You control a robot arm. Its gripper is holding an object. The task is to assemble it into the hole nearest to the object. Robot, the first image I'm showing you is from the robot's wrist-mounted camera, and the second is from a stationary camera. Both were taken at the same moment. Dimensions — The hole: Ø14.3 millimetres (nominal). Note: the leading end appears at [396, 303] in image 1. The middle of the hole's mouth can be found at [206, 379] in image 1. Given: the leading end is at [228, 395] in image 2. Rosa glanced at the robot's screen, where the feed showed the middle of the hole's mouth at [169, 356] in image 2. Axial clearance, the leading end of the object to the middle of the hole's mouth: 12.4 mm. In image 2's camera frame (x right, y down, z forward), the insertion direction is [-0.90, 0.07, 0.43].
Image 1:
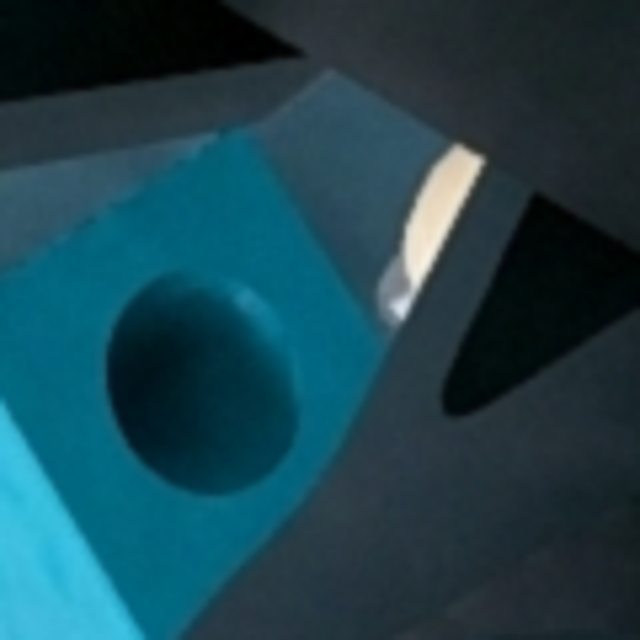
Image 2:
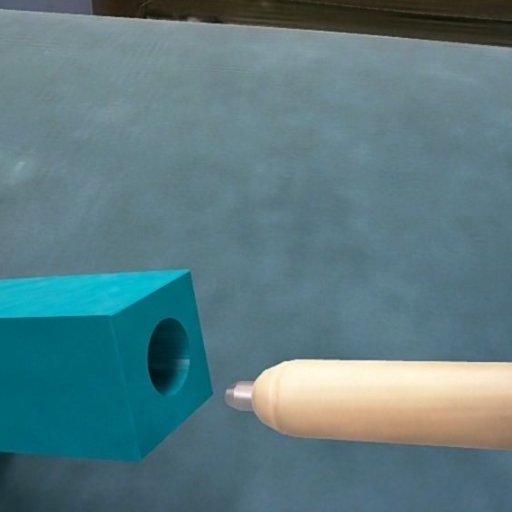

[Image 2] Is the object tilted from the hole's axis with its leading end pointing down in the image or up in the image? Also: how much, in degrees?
Up, 1 degree
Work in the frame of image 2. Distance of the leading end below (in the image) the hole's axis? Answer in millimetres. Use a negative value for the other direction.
6.7
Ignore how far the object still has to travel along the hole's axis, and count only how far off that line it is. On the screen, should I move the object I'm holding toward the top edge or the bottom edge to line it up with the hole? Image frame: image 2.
top
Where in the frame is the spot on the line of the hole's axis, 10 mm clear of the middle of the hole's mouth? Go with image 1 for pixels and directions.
[288, 330]
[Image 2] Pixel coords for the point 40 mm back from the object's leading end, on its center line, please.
[456, 403]
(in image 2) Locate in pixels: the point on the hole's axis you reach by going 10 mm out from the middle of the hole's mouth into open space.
[216, 356]
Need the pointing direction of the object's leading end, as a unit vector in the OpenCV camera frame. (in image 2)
[-0.90, 0.06, 0.44]
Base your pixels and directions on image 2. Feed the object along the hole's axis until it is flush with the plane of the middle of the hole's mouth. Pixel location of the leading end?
[168, 393]
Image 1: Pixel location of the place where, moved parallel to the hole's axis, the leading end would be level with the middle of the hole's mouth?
[293, 364]
